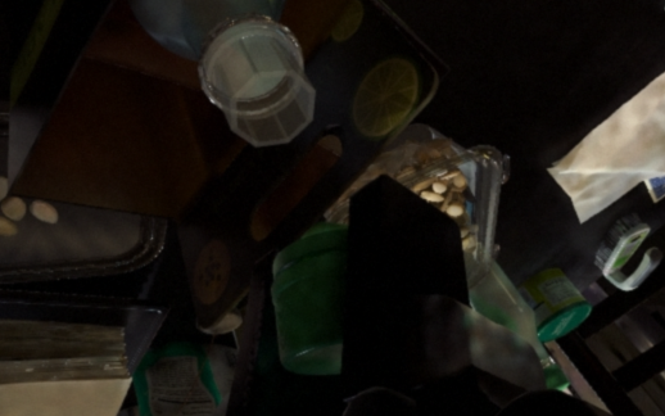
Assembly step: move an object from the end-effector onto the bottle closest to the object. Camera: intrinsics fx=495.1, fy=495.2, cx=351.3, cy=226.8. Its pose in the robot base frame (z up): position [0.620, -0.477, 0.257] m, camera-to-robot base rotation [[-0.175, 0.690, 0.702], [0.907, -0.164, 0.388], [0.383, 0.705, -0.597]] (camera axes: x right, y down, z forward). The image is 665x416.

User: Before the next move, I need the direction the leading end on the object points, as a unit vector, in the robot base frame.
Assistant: [-0.25, 0.19, -0.95]
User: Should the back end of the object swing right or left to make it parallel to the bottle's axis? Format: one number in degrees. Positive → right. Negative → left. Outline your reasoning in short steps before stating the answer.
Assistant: Leading end at (338, 259)
10 mm back along its center line: (345, 308)
If it were straight, that would be at (358, 300)
The difference has a component of 15.4 px left
At about 5.56 px/mm, that's 15.4 / 5.56 = 2.8 mm
Its back end leans asin(2.8 / 10) = 16° that way, so its leading end points right
Final answer: 16
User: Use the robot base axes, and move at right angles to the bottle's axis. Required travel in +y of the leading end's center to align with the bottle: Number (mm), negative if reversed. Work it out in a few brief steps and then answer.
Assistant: Move right ≈ 1.9 mm, along [-0.44, 0.90, 0.00]
Move away from the camera ≈ -7.8 mm, along [0.90, 0.44, 0.00]
y: 1.9 × 0.9 + -7.8 × 0.44 = -1.7 mm
Final answer: -1.7
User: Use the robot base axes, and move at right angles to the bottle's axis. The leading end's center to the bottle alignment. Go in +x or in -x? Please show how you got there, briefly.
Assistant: Move right ≈ 1.9 mm, along [-0.44, 0.90, 0.00]
Move away from the camera ≈ -7.8 mm, along [0.90, 0.44, 0.00]
x: 1.9 × -0.44 + -7.8 × 0.9 = -7.9 mm
Final answer: -x
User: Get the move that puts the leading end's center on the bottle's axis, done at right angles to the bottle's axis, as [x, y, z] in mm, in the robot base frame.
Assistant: [-7.8, -1.7, 0.0]
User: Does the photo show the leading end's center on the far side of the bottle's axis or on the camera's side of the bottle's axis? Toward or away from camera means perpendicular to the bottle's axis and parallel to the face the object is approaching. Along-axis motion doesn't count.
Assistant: far side
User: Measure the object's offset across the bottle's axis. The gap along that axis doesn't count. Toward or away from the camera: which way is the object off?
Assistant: Away from the camera
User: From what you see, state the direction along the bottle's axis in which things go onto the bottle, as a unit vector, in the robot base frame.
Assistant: [0.00, 0.00, -1.00]
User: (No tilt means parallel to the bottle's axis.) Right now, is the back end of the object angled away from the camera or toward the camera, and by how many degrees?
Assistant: Away from the camera, 8 degrees
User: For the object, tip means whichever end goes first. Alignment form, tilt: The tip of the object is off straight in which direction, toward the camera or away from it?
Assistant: The tip is off straight by 8° toward the camera.
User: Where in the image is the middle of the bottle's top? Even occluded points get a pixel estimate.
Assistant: (273, 110)
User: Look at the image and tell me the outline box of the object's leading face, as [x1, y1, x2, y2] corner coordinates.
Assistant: [273, 227, 401, 284]
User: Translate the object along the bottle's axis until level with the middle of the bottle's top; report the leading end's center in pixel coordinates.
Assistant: (278, 138)
